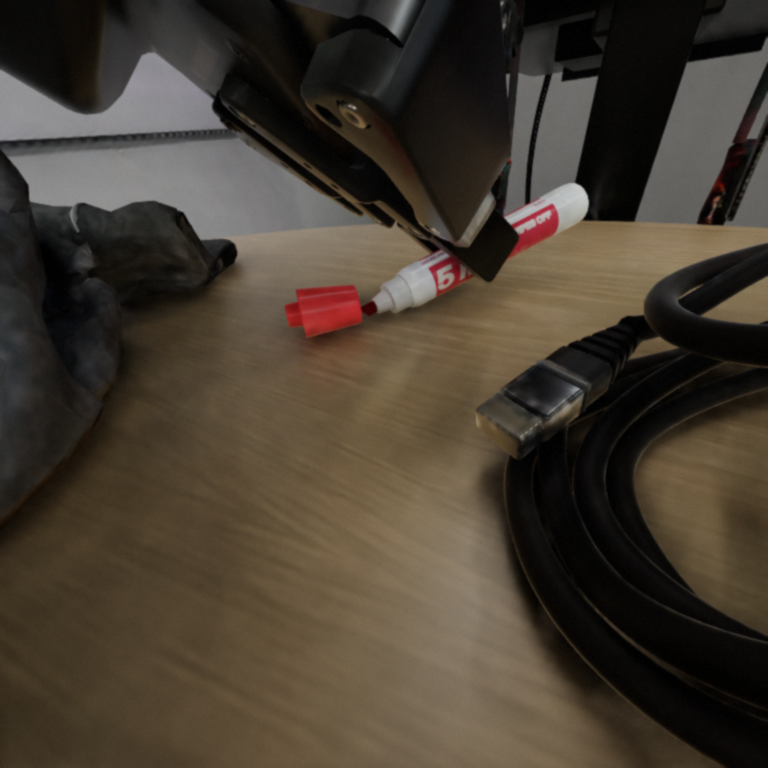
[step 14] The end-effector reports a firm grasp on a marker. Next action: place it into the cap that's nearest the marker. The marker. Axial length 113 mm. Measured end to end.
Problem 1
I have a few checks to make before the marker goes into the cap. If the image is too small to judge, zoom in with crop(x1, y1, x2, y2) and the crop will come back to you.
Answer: crop(330, 270, 430, 370)
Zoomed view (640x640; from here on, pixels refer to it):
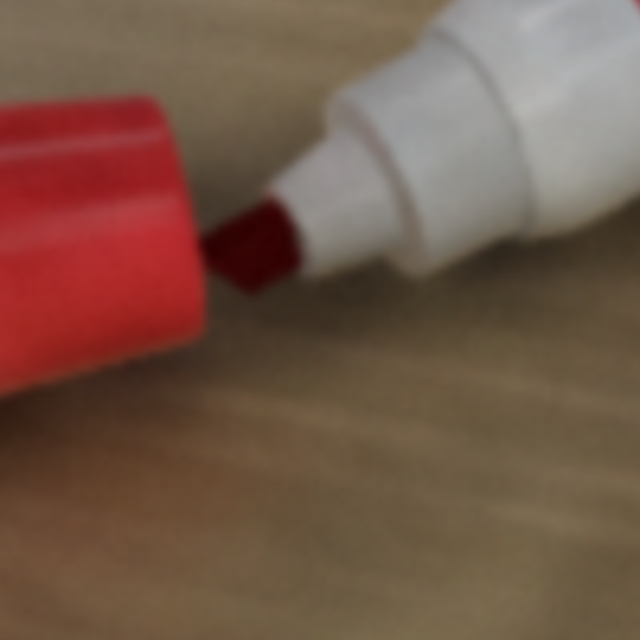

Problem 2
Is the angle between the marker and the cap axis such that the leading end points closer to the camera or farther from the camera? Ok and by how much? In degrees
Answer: 3° closer

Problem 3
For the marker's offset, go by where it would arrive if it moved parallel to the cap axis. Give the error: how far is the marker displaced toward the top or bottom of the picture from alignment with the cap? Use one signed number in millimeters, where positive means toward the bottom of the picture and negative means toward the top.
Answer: +3.3 mm

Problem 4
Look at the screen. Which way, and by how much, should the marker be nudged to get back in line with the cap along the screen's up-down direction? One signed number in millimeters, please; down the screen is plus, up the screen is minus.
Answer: -3.3 mm

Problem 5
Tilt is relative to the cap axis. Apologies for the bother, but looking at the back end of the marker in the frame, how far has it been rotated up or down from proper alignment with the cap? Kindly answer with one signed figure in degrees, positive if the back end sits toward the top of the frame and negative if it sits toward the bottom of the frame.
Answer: +16°

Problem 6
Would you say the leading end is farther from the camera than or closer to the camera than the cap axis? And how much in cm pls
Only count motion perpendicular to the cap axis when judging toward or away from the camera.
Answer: Hard to tell from this view: probably between 0.80 cm closer and 0.30 cm farther. A closer look or another angle would help.
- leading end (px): (197, 269)
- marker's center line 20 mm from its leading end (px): (465, 129)
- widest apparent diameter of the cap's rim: 224 px
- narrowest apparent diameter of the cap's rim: 36 px
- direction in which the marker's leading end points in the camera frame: [-0.85, 0.49, -0.17]
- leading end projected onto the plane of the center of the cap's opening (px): (185, 271)
